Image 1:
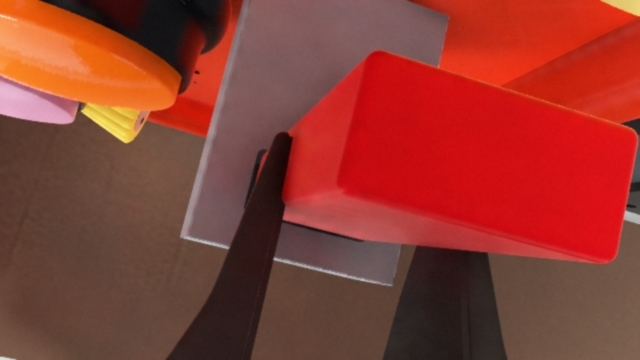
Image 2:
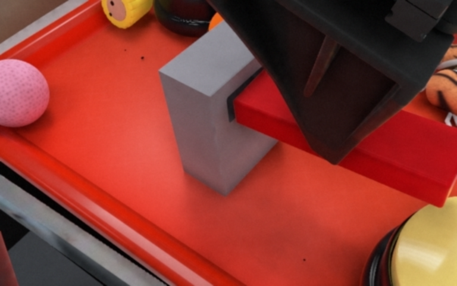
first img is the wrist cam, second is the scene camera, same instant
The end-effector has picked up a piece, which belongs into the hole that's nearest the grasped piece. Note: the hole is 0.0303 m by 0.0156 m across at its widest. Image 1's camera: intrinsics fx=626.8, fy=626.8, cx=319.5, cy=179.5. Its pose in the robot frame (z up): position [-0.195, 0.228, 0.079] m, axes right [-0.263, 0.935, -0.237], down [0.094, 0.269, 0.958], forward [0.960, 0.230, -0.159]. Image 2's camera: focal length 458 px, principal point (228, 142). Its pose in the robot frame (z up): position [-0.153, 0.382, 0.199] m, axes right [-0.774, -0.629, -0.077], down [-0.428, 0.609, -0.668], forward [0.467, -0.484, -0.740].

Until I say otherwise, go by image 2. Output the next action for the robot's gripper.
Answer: Tilt the piece's back end 4° down in the image, pivoting on its leading end. Then push it straight in.
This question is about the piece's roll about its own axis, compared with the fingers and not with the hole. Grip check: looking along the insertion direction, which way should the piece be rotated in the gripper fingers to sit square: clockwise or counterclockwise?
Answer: Counterclockwise
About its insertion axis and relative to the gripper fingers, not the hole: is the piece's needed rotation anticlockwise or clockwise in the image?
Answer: anticlockwise
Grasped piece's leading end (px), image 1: (314, 197)
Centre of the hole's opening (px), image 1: (312, 196)
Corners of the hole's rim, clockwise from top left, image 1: (259, 147), (378, 181), (364, 243), (242, 212)
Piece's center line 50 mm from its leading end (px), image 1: (376, 184)
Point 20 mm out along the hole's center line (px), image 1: (337, 189)
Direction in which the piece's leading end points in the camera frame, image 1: [-0.20, 0.07, 0.98]
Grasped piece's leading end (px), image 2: (251, 93)
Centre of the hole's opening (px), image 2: (248, 92)
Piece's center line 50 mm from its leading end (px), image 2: (355, 132)
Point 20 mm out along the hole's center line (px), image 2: (285, 109)
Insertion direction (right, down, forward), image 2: [-0.77, -0.43, 0.47]
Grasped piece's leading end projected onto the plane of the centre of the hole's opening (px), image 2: (248, 91)
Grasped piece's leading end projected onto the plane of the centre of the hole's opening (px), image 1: (312, 197)
